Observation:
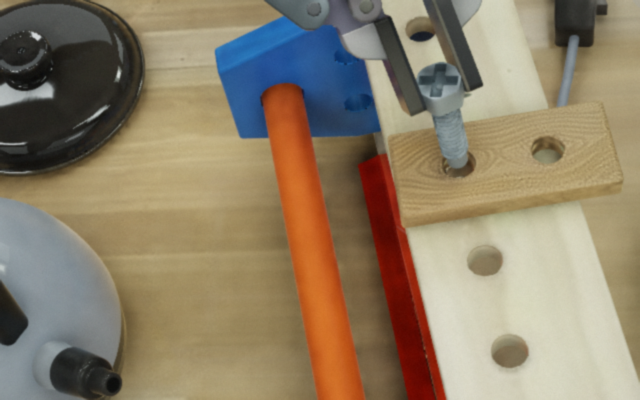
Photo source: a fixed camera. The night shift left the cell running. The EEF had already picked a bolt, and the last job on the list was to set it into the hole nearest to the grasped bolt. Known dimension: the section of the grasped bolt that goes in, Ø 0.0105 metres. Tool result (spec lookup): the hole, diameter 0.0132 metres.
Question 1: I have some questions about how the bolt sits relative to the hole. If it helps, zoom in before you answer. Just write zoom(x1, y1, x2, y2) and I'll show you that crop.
zoom(410, 90, 510, 190)
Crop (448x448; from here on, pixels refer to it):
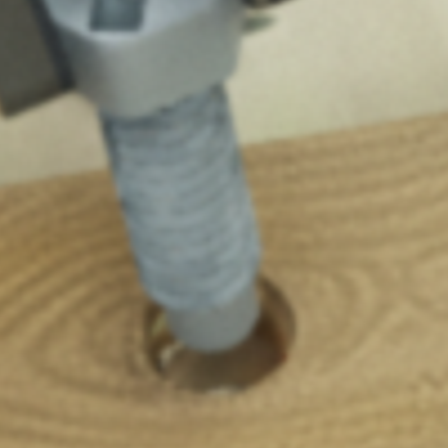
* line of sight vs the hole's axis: 33°

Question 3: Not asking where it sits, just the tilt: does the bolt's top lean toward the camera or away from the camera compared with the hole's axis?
away

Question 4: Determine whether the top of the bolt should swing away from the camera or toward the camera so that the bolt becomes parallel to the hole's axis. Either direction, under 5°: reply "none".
none
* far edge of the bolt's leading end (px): (210, 278)
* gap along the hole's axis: 2 mm
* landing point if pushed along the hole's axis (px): (214, 329)
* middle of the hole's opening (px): (216, 329)
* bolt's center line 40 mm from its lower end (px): (148, 46)

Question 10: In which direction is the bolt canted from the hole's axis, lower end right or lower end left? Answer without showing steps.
right

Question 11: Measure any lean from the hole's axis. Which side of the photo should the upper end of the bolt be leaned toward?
The right.
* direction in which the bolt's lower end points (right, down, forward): [0.22, 0.55, 0.81]

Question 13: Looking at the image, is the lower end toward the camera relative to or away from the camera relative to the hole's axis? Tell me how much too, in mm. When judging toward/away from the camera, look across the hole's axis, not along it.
0 mm
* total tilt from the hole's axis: 6°
